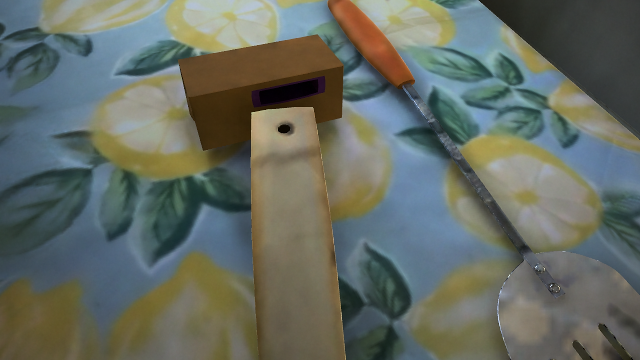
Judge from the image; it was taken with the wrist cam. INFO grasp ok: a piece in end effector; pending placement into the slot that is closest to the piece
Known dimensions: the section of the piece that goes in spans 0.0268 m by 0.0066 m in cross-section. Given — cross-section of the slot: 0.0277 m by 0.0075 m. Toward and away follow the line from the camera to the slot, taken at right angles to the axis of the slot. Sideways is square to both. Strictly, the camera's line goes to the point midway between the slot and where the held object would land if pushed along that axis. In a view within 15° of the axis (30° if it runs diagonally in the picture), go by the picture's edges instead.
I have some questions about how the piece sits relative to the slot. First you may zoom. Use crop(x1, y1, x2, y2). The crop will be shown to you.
crop(180, 20, 480, 320)
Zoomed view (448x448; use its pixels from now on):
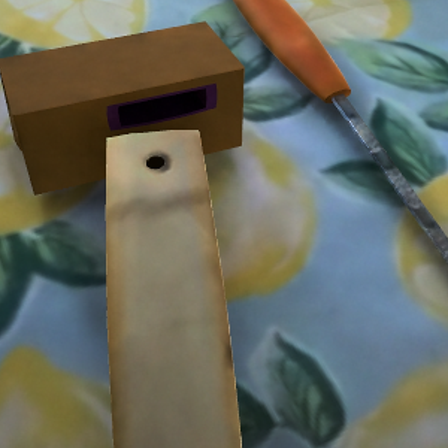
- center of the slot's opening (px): [163, 108]
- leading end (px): [151, 138]
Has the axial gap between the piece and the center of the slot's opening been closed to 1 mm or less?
no
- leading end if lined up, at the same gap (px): [177, 131]
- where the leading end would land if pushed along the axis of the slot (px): [138, 114]
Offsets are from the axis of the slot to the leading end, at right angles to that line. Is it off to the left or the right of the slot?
left
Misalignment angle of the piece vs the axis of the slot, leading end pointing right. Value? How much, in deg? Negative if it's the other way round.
16
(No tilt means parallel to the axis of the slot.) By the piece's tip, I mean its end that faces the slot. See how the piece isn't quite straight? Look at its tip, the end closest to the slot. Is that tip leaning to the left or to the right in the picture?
Right
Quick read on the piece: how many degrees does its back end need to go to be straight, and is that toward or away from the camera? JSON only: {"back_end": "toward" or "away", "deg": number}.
{"back_end": "toward", "deg": 2}
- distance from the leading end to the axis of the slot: 8 mm
